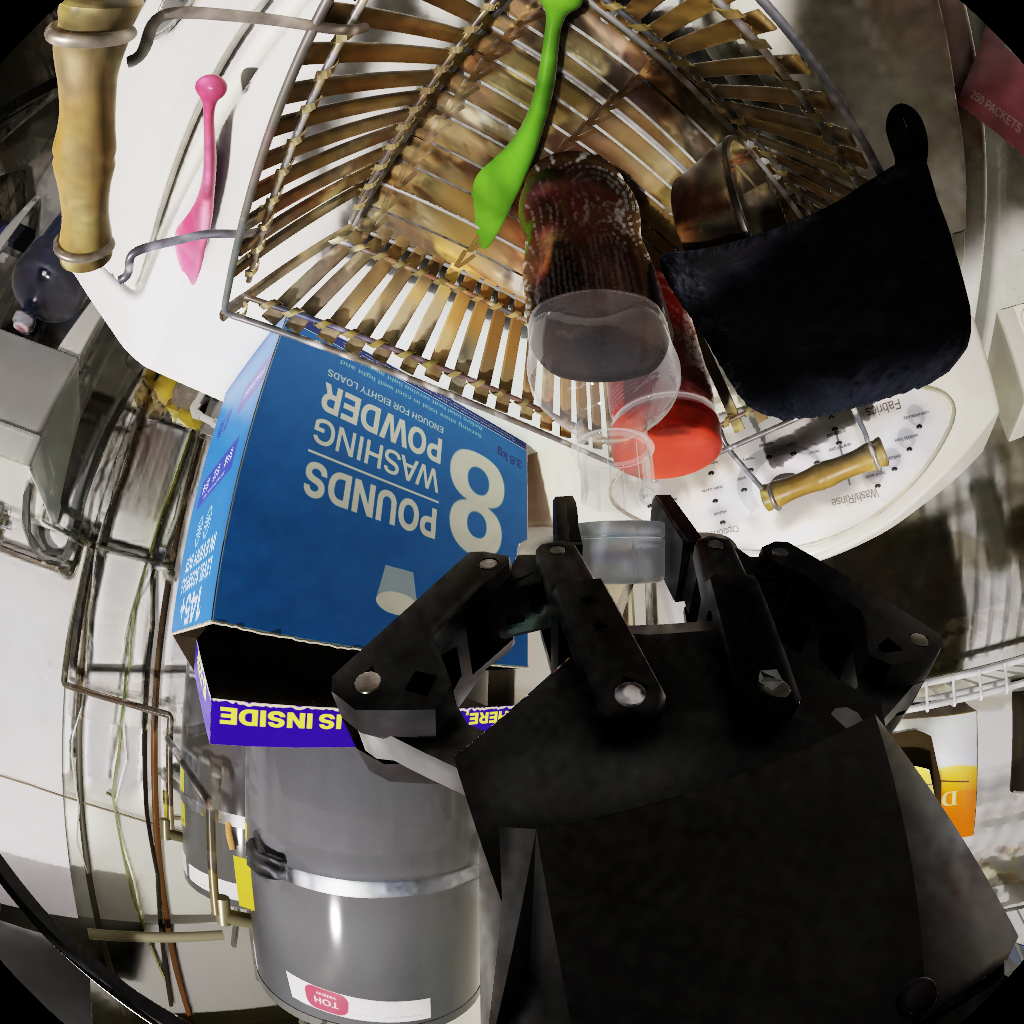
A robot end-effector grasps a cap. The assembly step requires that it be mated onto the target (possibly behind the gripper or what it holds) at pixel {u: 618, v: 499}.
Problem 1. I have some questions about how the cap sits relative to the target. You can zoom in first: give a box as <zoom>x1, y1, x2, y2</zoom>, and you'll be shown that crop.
<zoom>550, 420, 720, 590</zoom>
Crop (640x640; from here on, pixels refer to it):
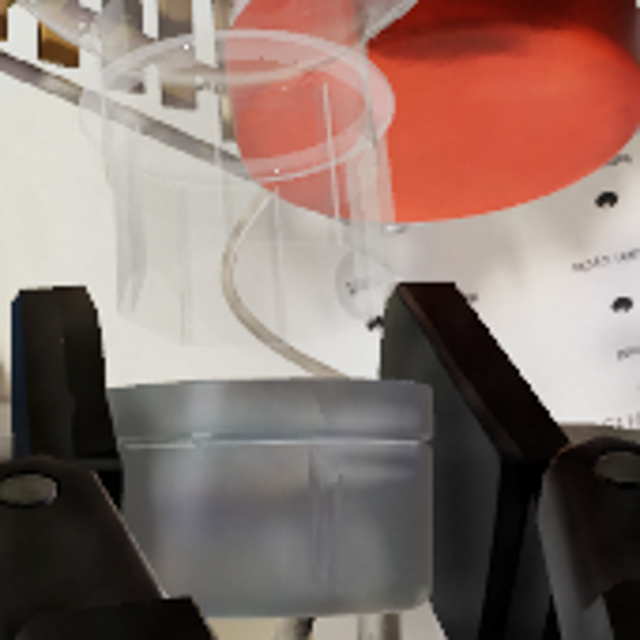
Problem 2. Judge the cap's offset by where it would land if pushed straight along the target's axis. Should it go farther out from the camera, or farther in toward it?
Farther out from the camera, 2 mm.
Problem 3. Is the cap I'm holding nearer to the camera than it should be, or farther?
It's nearer than it should be.
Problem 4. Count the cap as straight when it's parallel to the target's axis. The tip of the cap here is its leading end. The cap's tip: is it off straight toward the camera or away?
Toward, by 16°.
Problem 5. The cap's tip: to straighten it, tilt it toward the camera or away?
Away, by 16°.
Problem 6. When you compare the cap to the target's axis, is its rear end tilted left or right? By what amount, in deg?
Left, 2°
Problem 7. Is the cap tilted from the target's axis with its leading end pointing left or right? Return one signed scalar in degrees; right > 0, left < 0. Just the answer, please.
2
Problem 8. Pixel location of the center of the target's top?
(256,297)
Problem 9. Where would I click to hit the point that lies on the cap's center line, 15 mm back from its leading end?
(262,561)
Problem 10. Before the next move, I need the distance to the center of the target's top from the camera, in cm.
16.3 cm
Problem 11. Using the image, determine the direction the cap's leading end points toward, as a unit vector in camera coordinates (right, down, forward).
[0.00, -0.99, 0.11]
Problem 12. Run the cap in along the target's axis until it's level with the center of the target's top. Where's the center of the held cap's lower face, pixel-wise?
(253,291)
